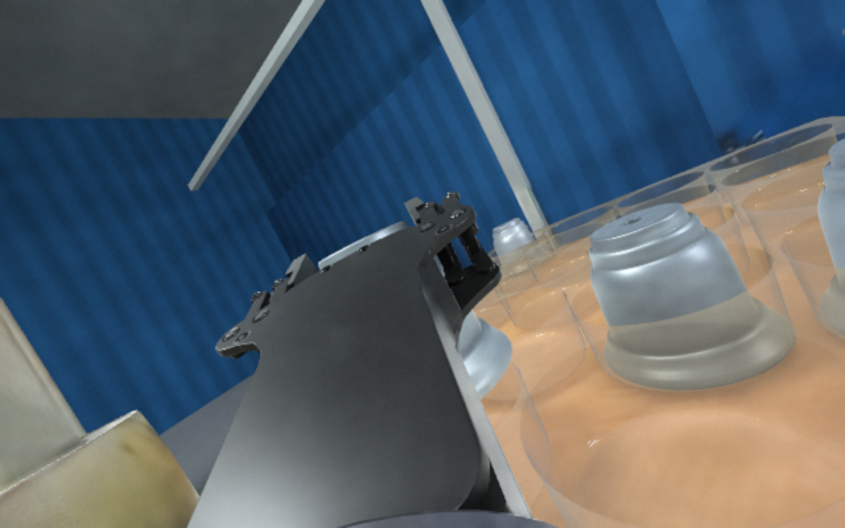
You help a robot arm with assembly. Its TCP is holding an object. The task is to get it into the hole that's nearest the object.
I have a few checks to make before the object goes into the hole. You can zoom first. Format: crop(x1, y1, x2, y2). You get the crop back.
crop(220, 88, 660, 528)
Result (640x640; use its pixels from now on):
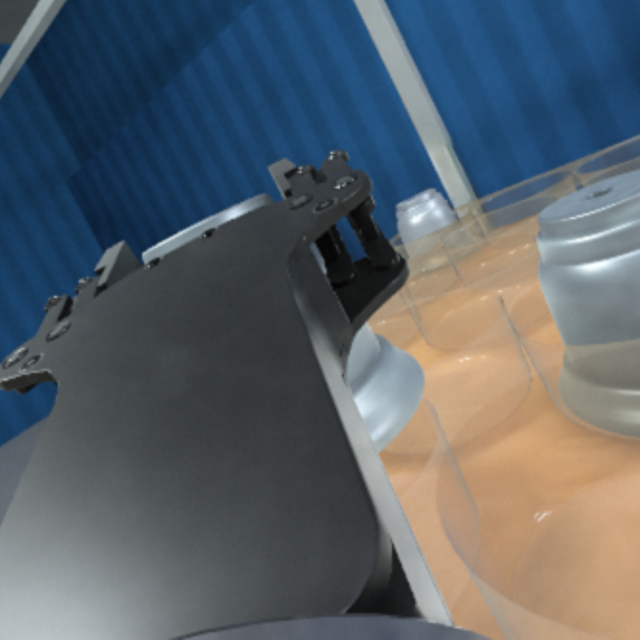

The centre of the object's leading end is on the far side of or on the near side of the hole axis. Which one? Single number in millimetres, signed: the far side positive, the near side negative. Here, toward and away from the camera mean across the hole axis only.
-8

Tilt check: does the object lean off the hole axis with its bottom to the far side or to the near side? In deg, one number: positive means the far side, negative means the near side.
0
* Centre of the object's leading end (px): (308, 423)
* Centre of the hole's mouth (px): (313, 460)
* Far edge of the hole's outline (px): (292, 416)
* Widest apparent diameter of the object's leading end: 261 px
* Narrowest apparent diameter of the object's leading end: 107 px
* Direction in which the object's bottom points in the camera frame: [0.45, 0.89, 0.09]
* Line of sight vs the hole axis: 64°

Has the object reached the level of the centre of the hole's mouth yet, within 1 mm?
No
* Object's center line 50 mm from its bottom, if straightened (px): (246, 303)
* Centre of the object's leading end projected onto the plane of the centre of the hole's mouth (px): (328, 462)
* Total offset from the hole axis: 9 mm
